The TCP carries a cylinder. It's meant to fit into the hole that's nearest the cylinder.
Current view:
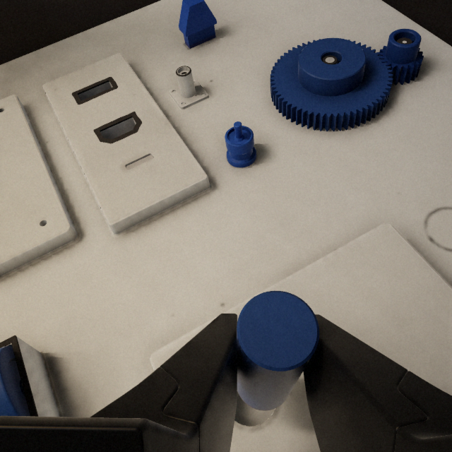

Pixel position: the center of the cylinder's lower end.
[263, 381]
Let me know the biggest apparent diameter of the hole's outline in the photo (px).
54 px
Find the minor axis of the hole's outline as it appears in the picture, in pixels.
51 px
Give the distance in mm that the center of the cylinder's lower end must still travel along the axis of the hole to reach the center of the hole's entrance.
Unclear from nearly end-on: about 13 to 29 mm. A look from the side would settle it.
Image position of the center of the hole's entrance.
[250, 398]
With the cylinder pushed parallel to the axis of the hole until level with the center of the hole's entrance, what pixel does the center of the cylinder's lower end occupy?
[265, 396]
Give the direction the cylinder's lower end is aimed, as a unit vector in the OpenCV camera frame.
[0.01, 0.51, 0.86]
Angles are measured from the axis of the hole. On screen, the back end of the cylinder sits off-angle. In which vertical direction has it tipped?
Down
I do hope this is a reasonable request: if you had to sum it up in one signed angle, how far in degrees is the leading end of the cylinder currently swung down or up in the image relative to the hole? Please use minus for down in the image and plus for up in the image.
+3°
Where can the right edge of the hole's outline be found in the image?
[276, 397]
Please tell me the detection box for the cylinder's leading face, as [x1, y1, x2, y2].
[235, 353, 291, 410]
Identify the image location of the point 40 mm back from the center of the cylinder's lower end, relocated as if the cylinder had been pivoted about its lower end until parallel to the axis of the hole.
[255, 332]
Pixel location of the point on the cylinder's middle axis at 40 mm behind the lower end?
[274, 341]
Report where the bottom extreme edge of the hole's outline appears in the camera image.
[251, 426]
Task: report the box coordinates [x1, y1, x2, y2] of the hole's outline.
[225, 371, 276, 425]
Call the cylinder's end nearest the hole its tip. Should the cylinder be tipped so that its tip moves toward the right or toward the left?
Its tip should move toward the right.
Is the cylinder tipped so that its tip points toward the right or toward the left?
Its tip points toward the left.
